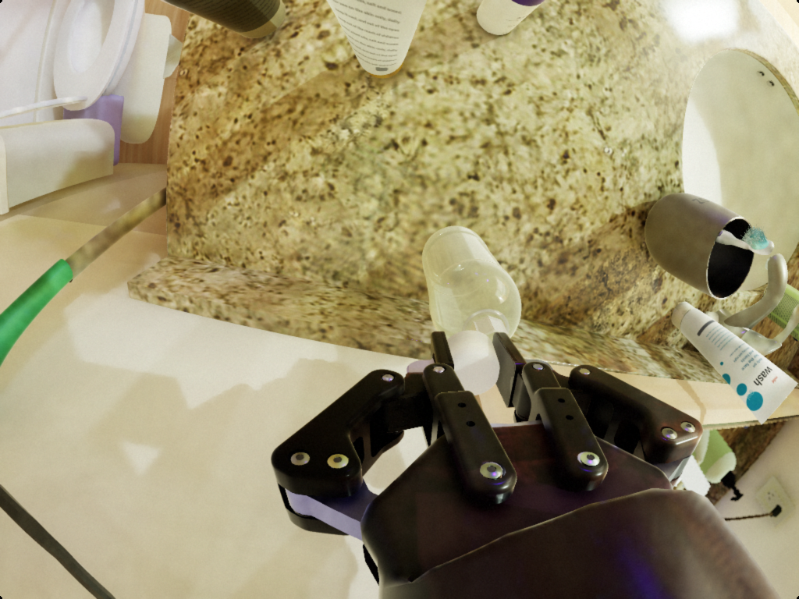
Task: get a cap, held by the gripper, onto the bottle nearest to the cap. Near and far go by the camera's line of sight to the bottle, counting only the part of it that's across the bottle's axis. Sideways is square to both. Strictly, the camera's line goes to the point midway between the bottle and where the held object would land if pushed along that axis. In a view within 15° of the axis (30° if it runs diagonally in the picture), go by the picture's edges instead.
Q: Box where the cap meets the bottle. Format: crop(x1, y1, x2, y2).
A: crop(400, 260, 590, 450)
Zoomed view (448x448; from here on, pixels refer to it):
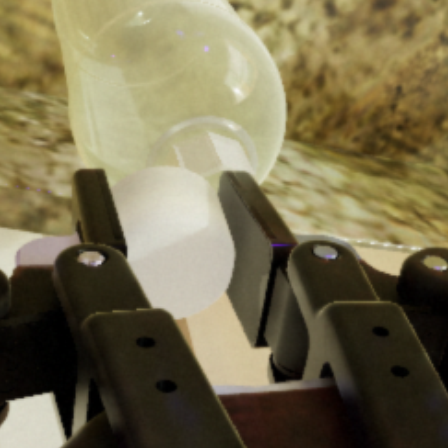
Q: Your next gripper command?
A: Shift the cap 13.3 mm right and 5.7 mm away from the camera. Then slide it straight on.
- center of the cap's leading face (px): [158, 220]
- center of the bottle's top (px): [217, 208]
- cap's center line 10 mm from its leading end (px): [164, 247]
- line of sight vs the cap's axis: 36°
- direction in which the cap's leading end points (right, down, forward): [0.03, -0.44, 0.90]
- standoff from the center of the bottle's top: 4.4 mm
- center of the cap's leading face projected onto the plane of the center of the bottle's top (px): [155, 208]
